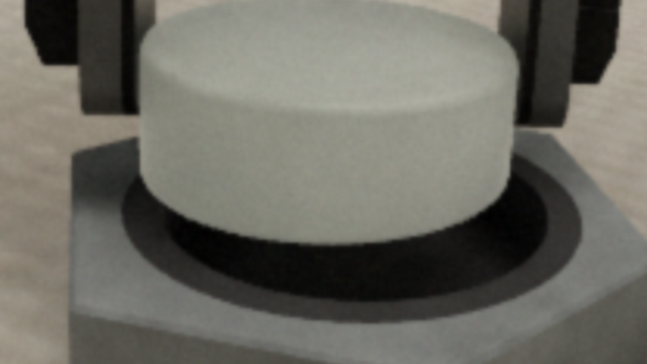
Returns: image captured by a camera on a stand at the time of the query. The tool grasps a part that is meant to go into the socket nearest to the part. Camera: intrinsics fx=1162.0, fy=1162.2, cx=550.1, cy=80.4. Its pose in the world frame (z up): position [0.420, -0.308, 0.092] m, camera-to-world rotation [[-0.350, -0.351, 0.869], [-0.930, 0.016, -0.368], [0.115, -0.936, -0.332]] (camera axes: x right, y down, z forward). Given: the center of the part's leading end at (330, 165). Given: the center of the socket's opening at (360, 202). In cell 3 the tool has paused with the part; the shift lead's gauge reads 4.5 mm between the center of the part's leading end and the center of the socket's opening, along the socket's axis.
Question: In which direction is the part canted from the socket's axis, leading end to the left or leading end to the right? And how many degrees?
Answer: 1° right
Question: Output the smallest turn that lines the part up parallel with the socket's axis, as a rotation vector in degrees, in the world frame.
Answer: [1, -2, 0]
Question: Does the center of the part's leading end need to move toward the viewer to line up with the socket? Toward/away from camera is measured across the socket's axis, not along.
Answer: Yes
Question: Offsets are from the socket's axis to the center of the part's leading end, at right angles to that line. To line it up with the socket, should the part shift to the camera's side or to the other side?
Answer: the camera's side
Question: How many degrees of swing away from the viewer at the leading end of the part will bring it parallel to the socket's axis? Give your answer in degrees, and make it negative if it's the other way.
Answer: 1
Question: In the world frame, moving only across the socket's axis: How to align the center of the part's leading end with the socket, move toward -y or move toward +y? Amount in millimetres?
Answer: 3.9 mm -y
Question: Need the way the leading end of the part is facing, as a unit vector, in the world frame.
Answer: [-0.03, -0.01, -1.00]
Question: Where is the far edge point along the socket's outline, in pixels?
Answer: (362, 129)
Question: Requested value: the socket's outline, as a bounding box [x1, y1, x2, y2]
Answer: [161, 129, 547, 301]
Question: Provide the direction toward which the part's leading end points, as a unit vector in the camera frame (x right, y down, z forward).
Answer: [-0.09, 0.95, 0.31]
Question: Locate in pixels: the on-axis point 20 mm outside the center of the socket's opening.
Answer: (369, 69)
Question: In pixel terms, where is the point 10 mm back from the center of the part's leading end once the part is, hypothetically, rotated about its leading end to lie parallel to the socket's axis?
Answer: (333, 99)
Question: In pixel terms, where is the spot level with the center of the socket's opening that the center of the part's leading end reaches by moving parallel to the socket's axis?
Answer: (328, 194)
